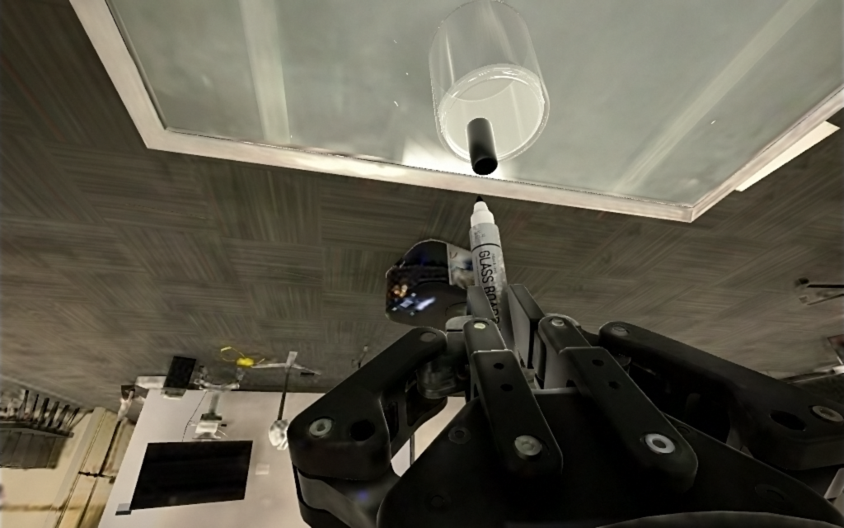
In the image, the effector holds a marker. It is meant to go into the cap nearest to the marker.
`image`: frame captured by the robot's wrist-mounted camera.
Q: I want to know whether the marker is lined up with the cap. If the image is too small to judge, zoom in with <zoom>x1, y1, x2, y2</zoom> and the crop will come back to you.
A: <zoom>420, 110, 540, 230</zoom>
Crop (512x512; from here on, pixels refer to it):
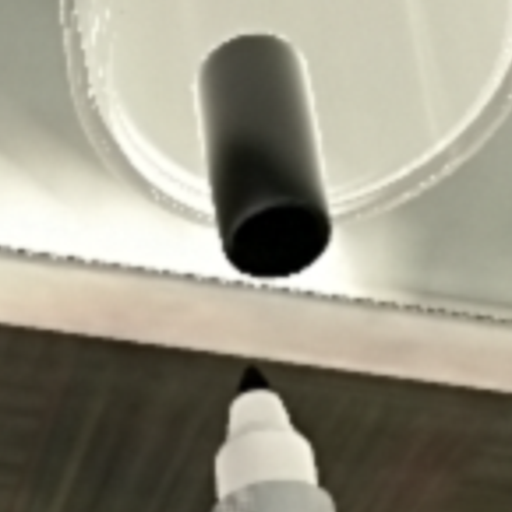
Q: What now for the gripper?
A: Swing the marker's back end 3 degrees toward the camera, pivoting on its leading end. Move the marker 6 mm right and 7 mm away from the camera. Then guide it straight in.
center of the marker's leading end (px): (250, 368)
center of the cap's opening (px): (277, 241)
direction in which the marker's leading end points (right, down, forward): [-0.03, -0.87, 0.49]
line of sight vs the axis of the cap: 43 degrees
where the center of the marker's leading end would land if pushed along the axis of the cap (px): (227, 214)
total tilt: 3 degrees
